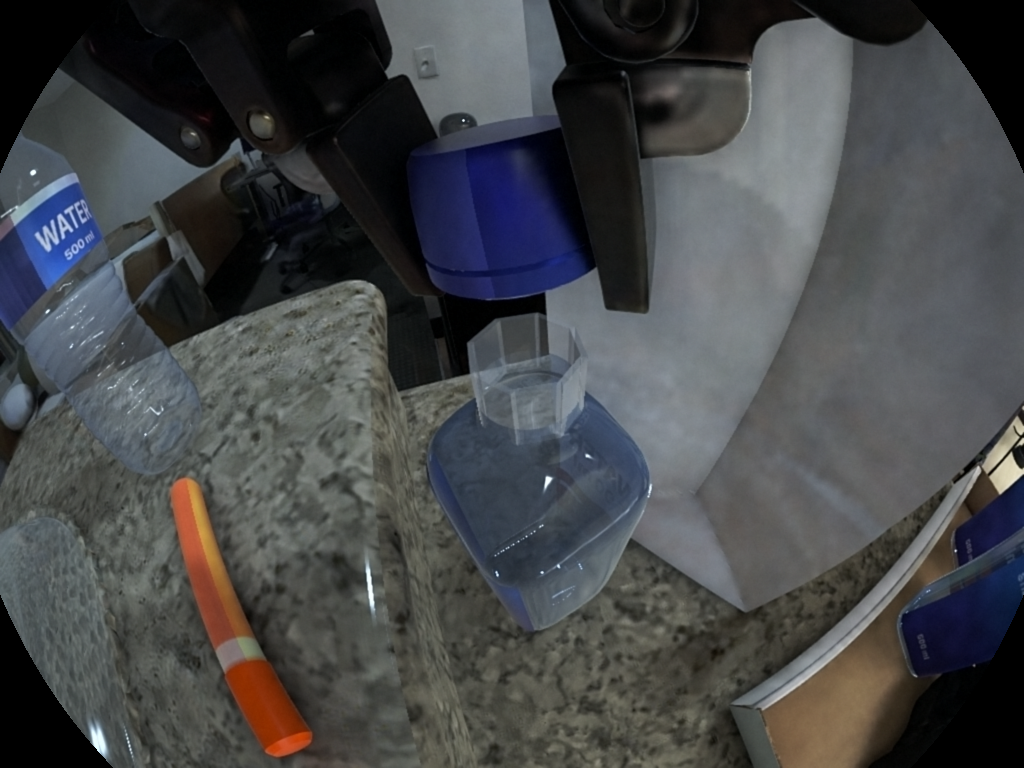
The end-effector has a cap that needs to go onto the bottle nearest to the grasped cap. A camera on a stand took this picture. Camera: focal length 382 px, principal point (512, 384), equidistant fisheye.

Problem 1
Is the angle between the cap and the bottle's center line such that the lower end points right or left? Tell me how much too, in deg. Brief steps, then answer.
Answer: Lower end at (519, 252)
20 mm back along its center line: (494, 139)
If it were straight, that would be at (510, 138)
The difference has a component of 15.8 px left
At about 6.75 px/mm, that's 15.8 / 6.75 = 2.3 mm
Its top leans asin(2.3 / 20) = 7° that way, so its lower end points right
Final answer: 7° right
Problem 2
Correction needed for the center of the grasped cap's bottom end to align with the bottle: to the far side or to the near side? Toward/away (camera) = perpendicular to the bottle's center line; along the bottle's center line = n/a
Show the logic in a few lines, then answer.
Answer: Lower end at (519, 252), bottle at (525, 348)
Gap along the axis ≈ 23.3 mm
Pushed straight on, it lands at (527, 352)
Its miss has a component of 3.6 px to the near side
Scale that way ≈ 3.15 px/mm
Offset = 3.6 / 3.15 = 1.1 mm
Final answer: far side
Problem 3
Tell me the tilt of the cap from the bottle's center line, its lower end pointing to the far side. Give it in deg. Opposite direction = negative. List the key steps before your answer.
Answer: If it were straight, the cap would be seen about 63° from end-on
It's seen about 64° from end-on
Its top leans 64 - 63 = 1° to the far side, so its lower end points to the near side
Final answer: -1
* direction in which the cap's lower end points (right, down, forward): [0.19, 0.69, 0.70]
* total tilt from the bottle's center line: 7°
